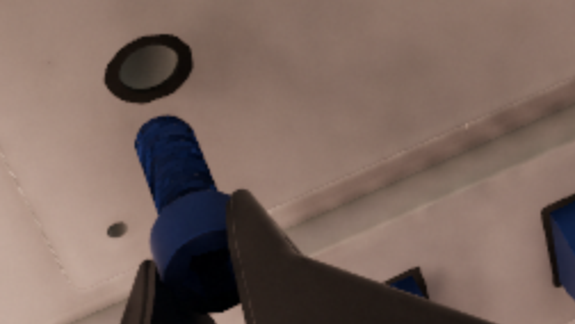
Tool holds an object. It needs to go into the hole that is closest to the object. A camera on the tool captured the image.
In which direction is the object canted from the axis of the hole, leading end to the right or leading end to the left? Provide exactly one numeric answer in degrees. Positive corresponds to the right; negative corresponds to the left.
+1
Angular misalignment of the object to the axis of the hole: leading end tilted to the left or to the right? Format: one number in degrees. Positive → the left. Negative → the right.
-1
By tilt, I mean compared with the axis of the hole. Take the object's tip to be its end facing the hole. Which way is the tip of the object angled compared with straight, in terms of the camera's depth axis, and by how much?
Away from the camera, 10°
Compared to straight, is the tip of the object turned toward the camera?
No
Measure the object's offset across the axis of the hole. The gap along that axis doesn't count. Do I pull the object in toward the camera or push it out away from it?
Pull it in toward the camera, 2 mm.
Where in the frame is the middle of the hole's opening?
(149, 69)
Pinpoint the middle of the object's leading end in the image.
(164, 140)
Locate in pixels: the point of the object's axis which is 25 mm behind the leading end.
(210, 255)
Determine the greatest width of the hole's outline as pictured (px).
62 px
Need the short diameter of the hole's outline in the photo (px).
45 px
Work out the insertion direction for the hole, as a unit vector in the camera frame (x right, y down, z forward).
[-0.29, -0.57, 0.77]
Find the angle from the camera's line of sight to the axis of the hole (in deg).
44°
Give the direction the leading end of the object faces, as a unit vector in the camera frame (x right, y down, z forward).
[-0.22, -0.44, 0.87]
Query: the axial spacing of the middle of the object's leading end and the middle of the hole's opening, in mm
12 mm
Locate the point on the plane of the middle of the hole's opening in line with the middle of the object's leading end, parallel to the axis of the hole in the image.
(140, 83)
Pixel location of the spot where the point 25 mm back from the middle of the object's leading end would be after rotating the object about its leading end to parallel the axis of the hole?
(223, 277)
